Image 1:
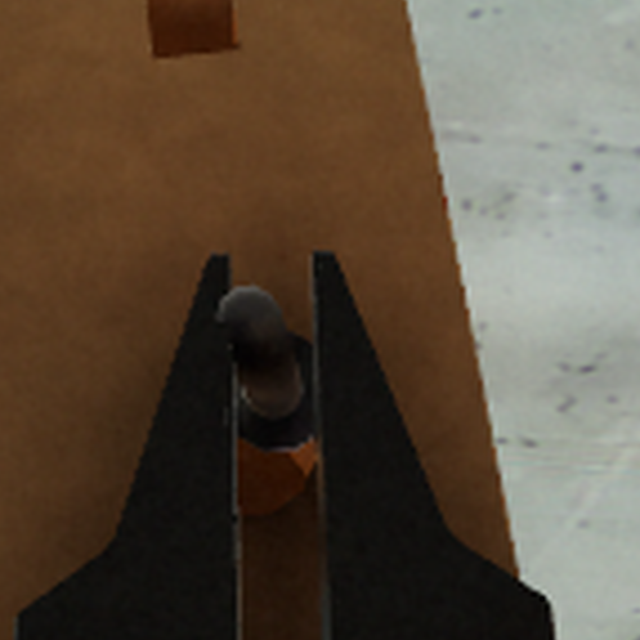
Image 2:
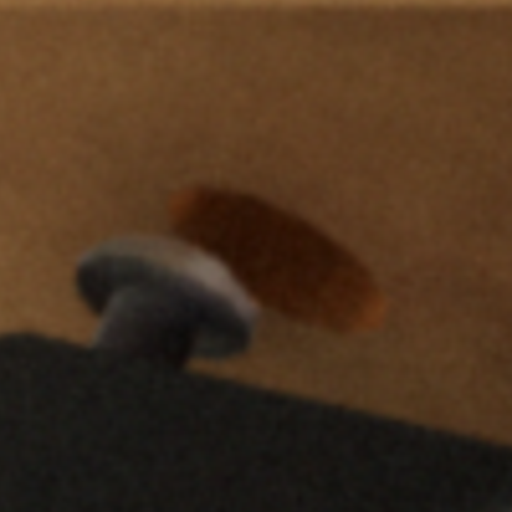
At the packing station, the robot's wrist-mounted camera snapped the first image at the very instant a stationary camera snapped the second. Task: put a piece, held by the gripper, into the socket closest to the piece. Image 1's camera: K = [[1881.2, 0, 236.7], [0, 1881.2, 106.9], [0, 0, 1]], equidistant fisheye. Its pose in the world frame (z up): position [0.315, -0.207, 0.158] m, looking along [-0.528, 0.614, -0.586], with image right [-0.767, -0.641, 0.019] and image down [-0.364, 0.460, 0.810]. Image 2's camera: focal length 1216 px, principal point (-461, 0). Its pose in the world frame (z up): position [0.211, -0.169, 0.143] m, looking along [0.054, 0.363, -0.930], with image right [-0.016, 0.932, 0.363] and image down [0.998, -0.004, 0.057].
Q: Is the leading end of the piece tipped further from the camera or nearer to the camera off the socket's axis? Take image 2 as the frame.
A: further
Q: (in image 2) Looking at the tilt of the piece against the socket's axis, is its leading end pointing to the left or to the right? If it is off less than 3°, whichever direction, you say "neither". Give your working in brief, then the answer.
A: Leading end at (175, 271)
10 mm back along its center line: (105, 418)
If it were straight, that would be at (69, 405)
The difference has a component of 36.3 px to the right
At about 21.5 px/mm, that's 36.3 / 21.5 = 1.7 mm
Its tail end leans asin(1.7 / 10) = 10° that way, so its leading end points to the left
=> left
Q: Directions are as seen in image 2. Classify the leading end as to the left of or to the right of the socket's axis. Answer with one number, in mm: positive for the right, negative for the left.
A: -3.3
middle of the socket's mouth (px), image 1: (242, 444)
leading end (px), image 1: (274, 396)
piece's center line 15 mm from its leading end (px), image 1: (270, 343)
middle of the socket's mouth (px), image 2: (271, 259)
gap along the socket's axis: 4.1 mm
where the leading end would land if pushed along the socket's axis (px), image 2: (218, 218)
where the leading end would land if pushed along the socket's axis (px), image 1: (275, 420)
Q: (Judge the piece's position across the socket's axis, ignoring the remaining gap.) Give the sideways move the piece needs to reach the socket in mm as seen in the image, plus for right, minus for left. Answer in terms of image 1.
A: -2.7 mm
